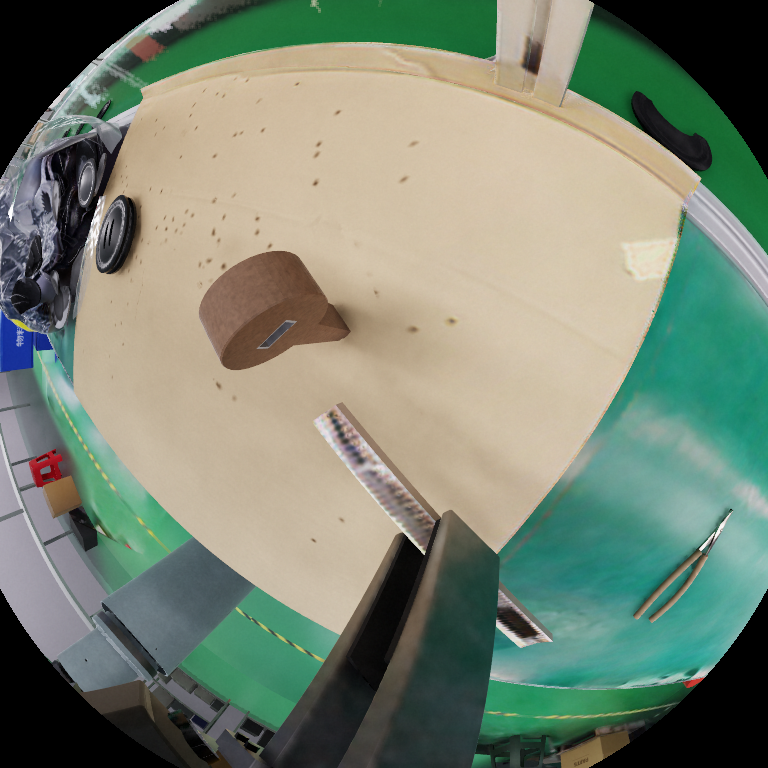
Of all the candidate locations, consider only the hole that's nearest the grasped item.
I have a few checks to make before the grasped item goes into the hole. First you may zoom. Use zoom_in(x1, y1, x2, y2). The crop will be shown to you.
zoom_in(180, 260, 450, 530)
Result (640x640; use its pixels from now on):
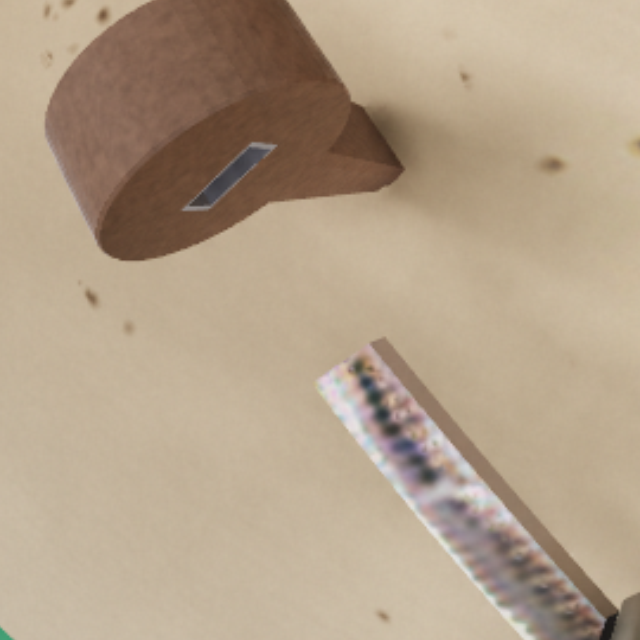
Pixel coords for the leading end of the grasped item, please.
[344, 355]
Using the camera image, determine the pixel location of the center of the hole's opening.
[229, 177]
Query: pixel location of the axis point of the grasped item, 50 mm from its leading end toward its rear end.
[563, 620]
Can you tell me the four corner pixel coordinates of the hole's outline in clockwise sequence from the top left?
[187, 206], [249, 147], [271, 149], [211, 205]
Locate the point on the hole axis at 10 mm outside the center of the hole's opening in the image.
[263, 233]
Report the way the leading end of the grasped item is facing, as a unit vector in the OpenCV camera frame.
[-0.63, -0.77, 0.09]
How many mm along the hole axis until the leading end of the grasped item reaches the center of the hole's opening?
30.4 mm
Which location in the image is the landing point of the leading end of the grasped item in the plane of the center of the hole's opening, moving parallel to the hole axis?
[236, 185]
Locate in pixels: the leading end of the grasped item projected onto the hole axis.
[340, 355]
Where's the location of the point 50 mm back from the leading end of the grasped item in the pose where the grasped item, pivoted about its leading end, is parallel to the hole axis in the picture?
[538, 629]
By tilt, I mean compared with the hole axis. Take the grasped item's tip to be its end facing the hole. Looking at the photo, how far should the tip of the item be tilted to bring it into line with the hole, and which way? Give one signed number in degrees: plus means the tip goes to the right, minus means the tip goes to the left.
4°
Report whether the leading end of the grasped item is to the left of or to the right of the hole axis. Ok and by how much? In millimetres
right, 0.4 mm
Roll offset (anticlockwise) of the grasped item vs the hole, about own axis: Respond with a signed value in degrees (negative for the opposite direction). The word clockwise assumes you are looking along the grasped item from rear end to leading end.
6
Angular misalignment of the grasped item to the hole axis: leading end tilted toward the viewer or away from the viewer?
away
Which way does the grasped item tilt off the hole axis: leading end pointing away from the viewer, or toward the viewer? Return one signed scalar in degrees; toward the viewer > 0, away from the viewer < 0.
-4
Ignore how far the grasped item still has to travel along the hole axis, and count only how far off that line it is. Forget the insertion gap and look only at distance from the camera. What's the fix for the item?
Move it toward the camera.
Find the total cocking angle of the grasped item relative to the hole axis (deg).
6°
